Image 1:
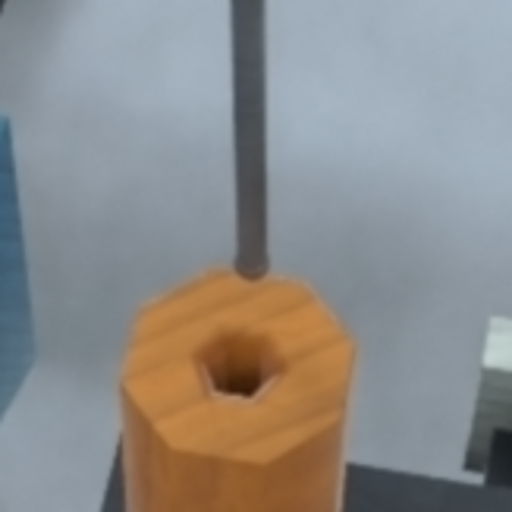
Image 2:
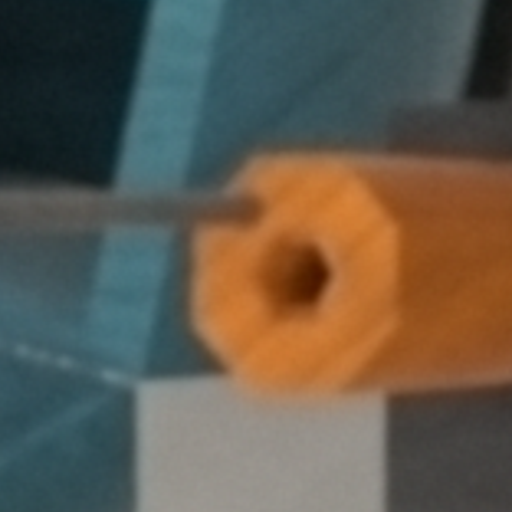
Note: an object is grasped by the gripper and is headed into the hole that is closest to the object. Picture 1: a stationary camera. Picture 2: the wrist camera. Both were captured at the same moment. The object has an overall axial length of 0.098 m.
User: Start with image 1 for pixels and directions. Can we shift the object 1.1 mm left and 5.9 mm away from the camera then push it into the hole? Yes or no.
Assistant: No. That move goes the wrong way. Shift the object 1.1 mm left and 5.9 mm towards the camera. Then push it straight in.
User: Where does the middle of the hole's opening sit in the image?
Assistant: [238, 362]
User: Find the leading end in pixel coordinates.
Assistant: [252, 273]
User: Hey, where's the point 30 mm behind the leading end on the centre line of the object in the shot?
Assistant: [249, 66]
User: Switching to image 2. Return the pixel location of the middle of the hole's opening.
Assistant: [294, 275]
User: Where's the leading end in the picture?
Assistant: [256, 209]
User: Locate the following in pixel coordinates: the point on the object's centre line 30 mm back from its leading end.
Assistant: [40, 211]
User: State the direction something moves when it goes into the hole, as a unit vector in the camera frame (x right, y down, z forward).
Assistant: [0.37, 0.09, 0.92]
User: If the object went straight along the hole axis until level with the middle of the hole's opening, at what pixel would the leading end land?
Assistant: [296, 210]
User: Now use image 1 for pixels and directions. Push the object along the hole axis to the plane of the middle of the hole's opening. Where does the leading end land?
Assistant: [251, 312]
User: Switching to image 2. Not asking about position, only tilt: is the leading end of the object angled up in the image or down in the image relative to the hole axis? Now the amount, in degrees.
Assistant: up, 1°
